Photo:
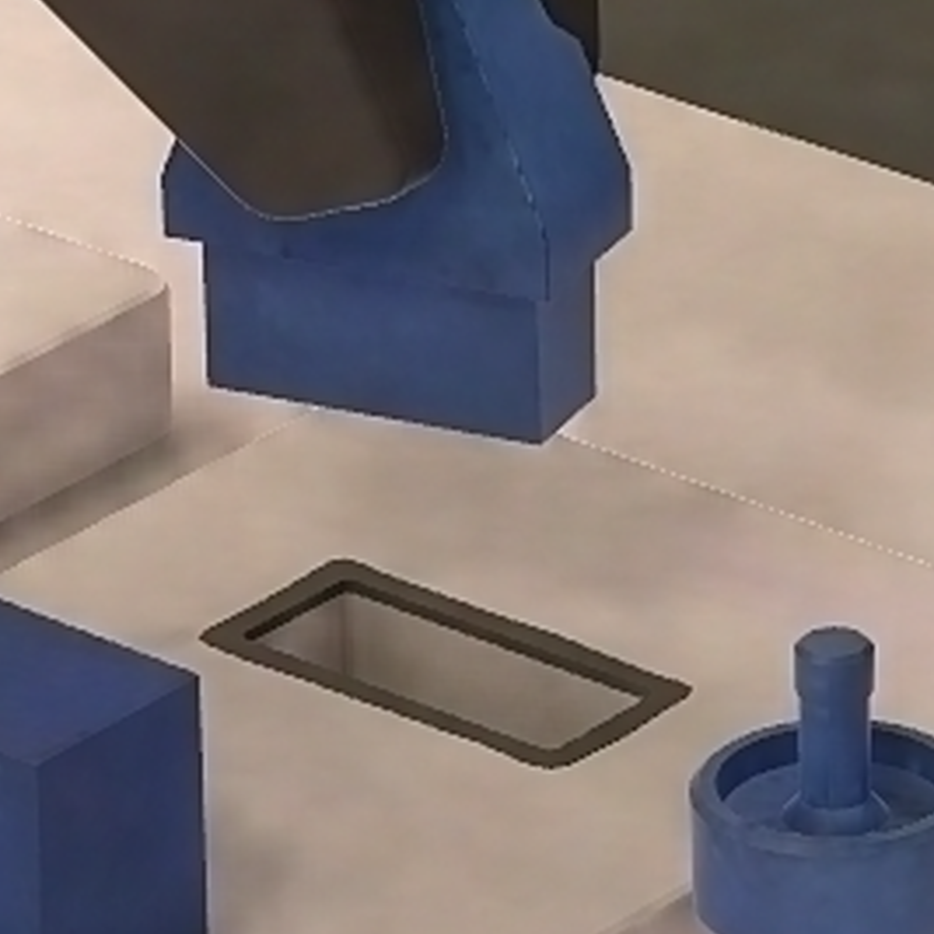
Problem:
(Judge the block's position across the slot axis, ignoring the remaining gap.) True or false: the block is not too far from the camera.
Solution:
False

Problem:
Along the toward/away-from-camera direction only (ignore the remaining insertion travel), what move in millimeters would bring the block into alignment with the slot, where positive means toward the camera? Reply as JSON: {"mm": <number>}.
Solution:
{"mm": 2.0}

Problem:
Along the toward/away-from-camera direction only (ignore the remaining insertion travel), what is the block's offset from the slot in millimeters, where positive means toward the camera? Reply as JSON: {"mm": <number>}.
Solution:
{"mm": -2.0}

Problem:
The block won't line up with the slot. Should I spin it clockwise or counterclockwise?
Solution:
Spin it 15° clockwise.

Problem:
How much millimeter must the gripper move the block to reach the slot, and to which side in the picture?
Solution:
2.1 mm to the right

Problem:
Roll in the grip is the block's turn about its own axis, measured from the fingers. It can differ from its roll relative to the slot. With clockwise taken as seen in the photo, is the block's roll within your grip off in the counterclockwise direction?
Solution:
Yes

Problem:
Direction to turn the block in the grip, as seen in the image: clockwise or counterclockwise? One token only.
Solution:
clockwise

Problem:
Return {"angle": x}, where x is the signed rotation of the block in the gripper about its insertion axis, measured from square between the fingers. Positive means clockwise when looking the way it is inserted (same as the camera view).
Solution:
{"angle": -11}
